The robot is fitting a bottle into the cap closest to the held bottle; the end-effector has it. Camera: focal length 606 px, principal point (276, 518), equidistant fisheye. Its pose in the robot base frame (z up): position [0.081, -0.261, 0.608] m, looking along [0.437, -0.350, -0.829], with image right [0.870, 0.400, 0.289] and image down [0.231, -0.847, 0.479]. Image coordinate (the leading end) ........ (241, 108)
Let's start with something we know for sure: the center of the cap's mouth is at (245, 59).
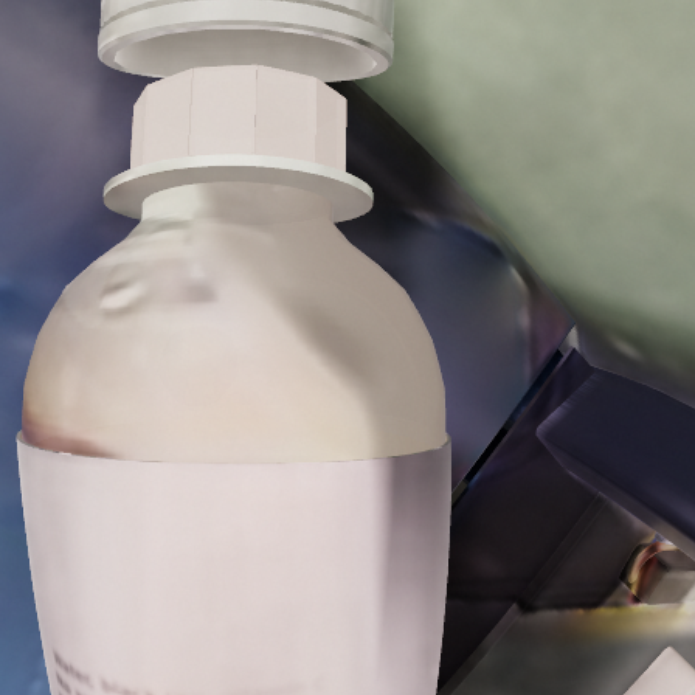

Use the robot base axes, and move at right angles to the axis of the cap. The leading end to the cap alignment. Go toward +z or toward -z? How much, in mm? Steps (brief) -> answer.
Move to the right ≈ 0.3 mm, along [0.90, 0.37, 0.23]
Move further from the camera ≈ -14.2 mm, along [0.20, 0.11, -0.97]
z: 0.3 × 0.23 + -14.2 × -0.97 = 13.8 mm
=> 13.8 mm +z

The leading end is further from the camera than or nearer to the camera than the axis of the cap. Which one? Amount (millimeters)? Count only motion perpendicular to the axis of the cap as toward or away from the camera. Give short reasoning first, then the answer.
Leading end at (241, 108), cap at (245, 59)
Gap along the axis ≈ 5.3 mm
Pushed straight in, it lands at (242, 77)
Its miss has a component of 17.8 px further from the camera
Scale that way ≈ 1.25 px/mm
Offset = 17.8 / 1.25 = 14.2 mm
=> 14.2 mm further

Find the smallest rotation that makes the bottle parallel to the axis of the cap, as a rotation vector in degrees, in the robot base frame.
[13, 6, 3]

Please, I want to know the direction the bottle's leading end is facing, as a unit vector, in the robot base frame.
[-0.32, 0.92, -0.22]

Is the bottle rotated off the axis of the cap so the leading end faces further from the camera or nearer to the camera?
Further

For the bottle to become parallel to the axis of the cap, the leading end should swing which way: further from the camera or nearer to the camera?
Nearer

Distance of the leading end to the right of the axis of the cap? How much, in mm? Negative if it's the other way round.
-0.3

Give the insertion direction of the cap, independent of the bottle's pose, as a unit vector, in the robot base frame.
[-0.39, 0.92, 0.03]

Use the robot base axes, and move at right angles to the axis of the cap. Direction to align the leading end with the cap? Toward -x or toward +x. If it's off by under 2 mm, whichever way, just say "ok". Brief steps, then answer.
Move to the right ≈ 0.3 mm, along [0.90, 0.37, 0.23]
Move further from the camera ≈ -14.2 mm, along [0.20, 0.11, -0.97]
x: 0.3 × 0.9 + -14.2 × 0.2 = -2.6 mm
=> -x

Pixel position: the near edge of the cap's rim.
(247, 28)

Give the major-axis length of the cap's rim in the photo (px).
260

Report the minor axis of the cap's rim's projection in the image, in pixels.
52
